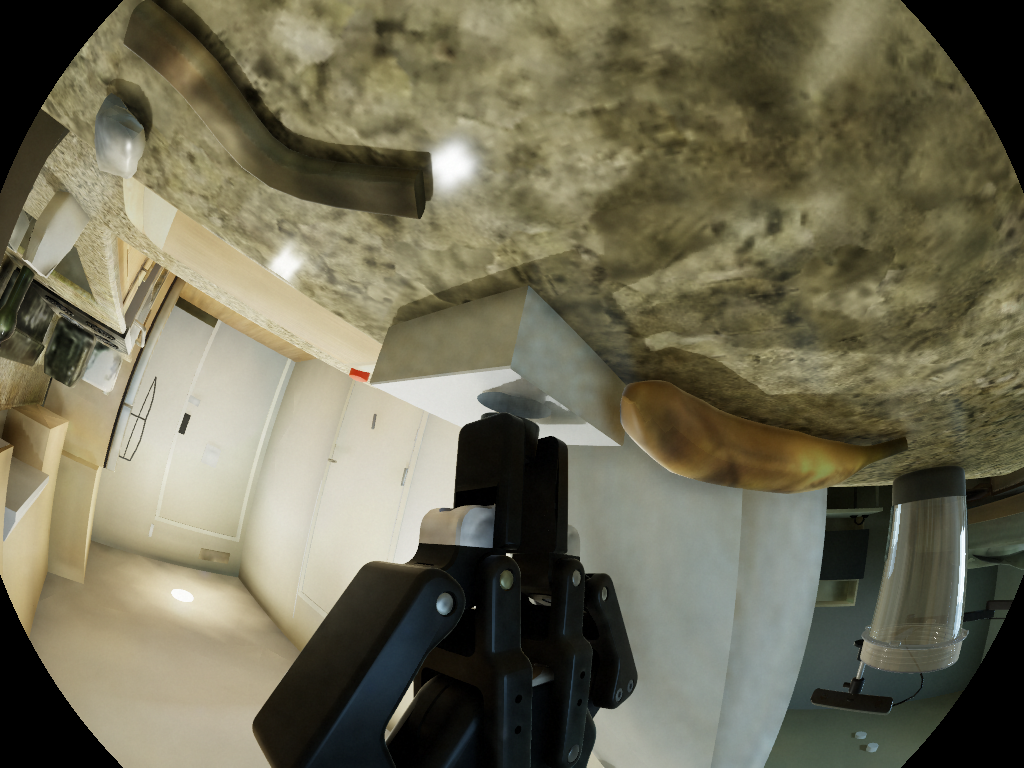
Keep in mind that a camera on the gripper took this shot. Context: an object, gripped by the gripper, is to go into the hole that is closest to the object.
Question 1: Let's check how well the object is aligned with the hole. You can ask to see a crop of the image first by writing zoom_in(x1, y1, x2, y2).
zoom_in(470, 350, 600, 480)
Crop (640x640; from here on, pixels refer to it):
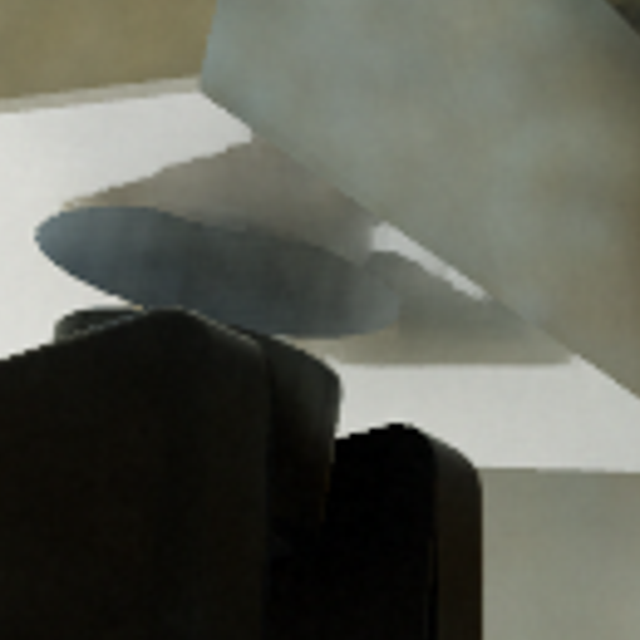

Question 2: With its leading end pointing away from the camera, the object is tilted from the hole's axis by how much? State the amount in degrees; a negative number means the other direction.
0

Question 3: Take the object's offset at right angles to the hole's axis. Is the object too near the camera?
No

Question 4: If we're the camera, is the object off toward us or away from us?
away from us

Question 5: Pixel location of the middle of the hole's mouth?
(216, 277)

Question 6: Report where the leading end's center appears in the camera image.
(200, 354)

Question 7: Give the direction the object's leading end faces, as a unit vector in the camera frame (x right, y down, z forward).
[0.20, -0.92, 0.34]

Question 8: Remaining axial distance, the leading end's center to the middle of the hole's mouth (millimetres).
3.3 mm

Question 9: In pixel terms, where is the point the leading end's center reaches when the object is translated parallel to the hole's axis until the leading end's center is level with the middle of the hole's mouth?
(210, 308)

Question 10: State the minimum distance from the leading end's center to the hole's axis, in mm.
7.6 mm
